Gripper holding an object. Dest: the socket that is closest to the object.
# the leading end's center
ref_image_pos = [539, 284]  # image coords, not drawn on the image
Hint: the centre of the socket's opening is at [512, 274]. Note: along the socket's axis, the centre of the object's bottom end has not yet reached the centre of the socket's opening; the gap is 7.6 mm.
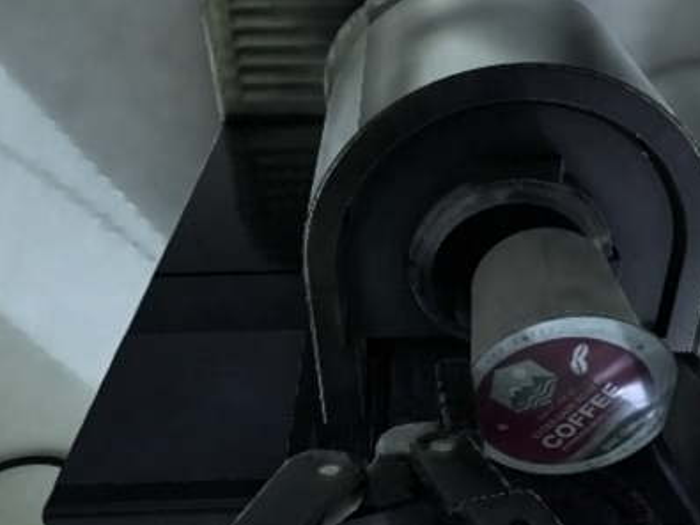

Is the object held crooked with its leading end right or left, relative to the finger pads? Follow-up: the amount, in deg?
0°
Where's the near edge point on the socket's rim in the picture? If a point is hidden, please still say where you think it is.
[494, 206]
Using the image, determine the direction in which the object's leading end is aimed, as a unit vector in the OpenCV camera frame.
[-0.02, -0.61, 0.79]
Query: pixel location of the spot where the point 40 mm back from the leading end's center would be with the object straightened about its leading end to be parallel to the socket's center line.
[567, 385]
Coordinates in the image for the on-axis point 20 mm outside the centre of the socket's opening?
[521, 318]
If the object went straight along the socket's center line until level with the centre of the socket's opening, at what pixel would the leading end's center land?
[535, 268]
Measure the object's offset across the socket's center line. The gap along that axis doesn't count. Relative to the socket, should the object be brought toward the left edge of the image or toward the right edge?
It should be brought toward the left edge.
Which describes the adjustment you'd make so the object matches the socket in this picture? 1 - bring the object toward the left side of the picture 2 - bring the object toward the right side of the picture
1
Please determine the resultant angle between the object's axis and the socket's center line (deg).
1°
